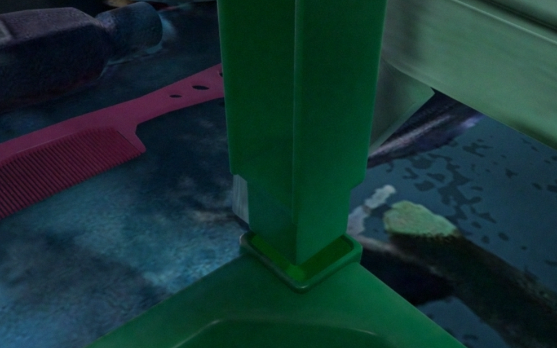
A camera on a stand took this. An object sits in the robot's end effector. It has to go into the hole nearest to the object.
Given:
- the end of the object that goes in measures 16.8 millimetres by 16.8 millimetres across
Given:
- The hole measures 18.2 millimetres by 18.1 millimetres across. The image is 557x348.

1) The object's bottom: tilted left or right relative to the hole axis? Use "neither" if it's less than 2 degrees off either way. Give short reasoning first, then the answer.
Bottom at (297, 230)
30 mm back along its center line: (300, 127)
If it were straight, that would be at (312, 121)
The difference has a component of 10.5 px left
At about 5.04 px/mm, that's 10.5 / 5.04 = 2.1 mm
Its tail end leans asin(2.1 / 30) = 4° that way, so its bottom points right
Final answer: right

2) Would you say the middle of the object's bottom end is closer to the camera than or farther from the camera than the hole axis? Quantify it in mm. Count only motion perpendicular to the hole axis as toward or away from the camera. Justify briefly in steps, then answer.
Bottom at (297, 230), hole at (301, 241)
Gap along the axis ≈ 1.5 mm
Pushed straight in, it lands at (297, 235)
Its miss has a component of 5.6 px farther from the camera
Scale that way ≈ 3.0 px/mm
Offset = 5.6 / 3.0 = 1.9 mm
Final answer: farther, 1.9 mm

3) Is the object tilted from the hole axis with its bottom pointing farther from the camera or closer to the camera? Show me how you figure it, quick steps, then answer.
Bottom at (297, 230)
30 mm back along its center line: (300, 127)
If it were straight, that would be at (312, 121)
The difference has a component of 6.7 px closer to the camera
At about 2.81 px/mm, that's 6.7 / 2.81 = 2.4 mm
Its tail end leans asin(2.4 / 30) = 5° that way, so its bottom points farther from the camera
Final answer: farther

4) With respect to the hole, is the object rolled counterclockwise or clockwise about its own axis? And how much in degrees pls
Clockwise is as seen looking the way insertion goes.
clockwise, 1 degree

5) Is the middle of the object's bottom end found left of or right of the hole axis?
left

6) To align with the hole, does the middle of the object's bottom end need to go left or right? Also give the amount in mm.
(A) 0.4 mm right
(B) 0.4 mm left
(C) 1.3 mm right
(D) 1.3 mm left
C
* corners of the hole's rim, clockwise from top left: (246, 237), (302, 205), (357, 245), (300, 283)
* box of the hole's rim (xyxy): [246, 205, 357, 283]
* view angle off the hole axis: 46 degrees
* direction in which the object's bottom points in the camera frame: [-0.03, 0.71, 0.70]
